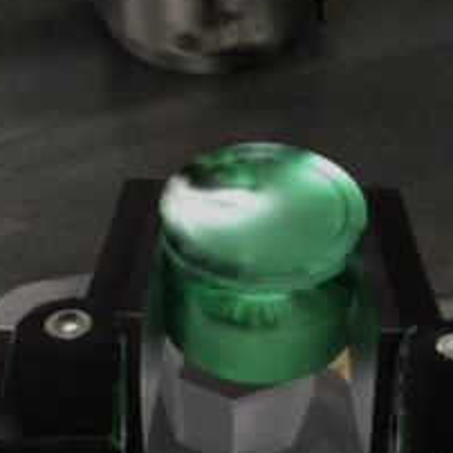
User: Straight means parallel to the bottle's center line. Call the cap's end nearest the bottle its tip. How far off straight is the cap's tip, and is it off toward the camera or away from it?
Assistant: 6°, toward the camera

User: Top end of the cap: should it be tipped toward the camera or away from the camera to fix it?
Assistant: toward

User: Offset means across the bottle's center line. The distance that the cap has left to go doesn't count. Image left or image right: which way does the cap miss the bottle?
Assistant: Image right

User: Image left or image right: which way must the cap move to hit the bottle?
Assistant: Image left

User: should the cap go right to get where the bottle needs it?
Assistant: no

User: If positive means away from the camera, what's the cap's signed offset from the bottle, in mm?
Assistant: +2.3 mm
